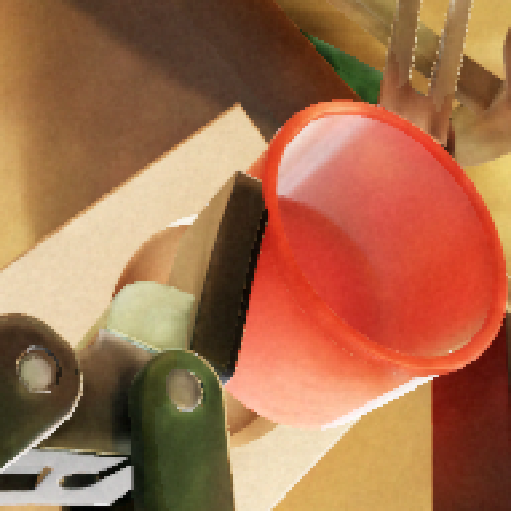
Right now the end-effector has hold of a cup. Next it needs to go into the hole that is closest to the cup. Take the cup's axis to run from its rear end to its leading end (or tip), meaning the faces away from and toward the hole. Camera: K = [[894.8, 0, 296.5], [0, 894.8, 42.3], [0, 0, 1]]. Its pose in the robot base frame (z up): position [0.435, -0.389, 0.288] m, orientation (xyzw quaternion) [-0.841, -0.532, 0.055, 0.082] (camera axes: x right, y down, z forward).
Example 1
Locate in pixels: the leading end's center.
(291, 302)

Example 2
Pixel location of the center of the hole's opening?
(218, 326)

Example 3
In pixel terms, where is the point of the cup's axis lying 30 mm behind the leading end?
(376, 236)

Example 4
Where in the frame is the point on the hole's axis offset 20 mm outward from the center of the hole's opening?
(250, 321)

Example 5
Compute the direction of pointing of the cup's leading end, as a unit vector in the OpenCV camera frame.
[-0.51, 0.58, 0.64]

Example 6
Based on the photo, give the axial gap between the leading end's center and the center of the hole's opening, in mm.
29.6 mm

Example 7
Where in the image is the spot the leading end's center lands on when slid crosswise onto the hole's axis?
(267, 318)

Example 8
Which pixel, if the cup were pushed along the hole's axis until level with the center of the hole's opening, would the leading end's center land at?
(240, 312)

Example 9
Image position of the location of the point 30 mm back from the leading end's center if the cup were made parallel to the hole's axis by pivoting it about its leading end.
(360, 289)

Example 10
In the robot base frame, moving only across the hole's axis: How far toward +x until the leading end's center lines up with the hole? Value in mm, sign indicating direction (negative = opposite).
0.6

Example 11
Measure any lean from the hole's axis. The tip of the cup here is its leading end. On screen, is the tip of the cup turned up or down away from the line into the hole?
down

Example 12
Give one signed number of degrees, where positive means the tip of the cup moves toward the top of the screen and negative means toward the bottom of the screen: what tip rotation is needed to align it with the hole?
16.5

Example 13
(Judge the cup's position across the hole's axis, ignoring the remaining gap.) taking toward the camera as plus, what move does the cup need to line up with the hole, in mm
+5.5 mm

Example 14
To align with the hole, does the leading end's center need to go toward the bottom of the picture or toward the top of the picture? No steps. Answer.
down

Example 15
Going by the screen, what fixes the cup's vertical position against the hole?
Bring it lower

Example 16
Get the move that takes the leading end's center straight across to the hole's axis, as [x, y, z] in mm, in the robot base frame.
[0.6, -5.4, 2.5]

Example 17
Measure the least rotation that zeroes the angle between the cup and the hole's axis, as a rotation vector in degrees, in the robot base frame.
[16, 11, -6]

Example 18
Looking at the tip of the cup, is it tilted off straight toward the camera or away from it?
Toward

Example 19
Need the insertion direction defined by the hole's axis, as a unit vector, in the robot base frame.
[-0.04, -0.43, -0.90]
